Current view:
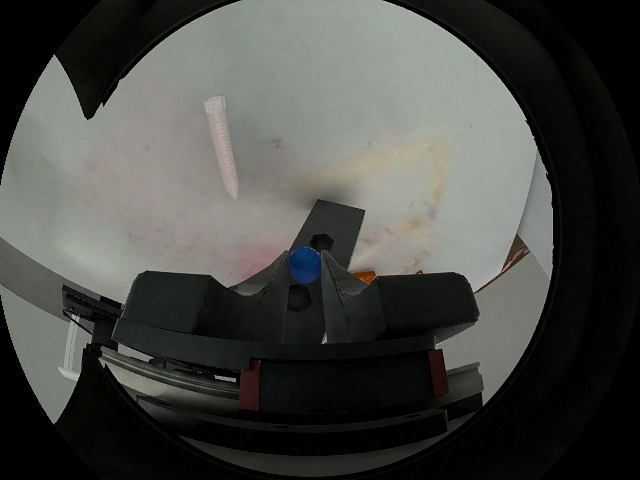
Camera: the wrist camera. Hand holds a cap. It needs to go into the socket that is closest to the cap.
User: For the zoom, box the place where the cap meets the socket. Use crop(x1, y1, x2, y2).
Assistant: crop(240, 220, 340, 320)
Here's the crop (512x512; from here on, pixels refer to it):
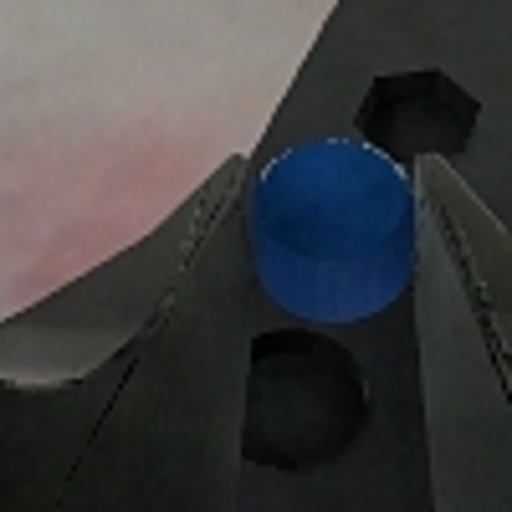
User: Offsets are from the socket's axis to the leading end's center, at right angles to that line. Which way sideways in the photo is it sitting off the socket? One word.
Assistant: right
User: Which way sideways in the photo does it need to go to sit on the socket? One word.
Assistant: left
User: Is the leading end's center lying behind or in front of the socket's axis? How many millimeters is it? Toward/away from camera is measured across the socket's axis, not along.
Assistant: Behind, 6.8 mm
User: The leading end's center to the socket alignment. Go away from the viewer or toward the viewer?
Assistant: Toward
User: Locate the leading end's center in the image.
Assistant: [335, 252]
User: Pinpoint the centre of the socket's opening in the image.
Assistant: [289, 396]
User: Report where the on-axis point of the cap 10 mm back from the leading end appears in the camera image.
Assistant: [332, 209]
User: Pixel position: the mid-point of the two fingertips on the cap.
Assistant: [330, 143]
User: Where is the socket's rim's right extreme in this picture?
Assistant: [367, 386]
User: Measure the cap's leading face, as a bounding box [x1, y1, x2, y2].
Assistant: [255, 189, 415, 321]
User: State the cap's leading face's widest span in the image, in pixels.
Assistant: 160 px
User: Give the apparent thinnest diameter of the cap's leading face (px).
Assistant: 133 px
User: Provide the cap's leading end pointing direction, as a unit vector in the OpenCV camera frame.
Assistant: [-0.01, 0.66, 0.75]
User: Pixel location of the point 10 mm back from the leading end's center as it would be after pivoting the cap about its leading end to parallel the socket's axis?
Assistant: [331, 209]
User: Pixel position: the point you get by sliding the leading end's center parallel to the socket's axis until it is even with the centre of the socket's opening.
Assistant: [344, 350]
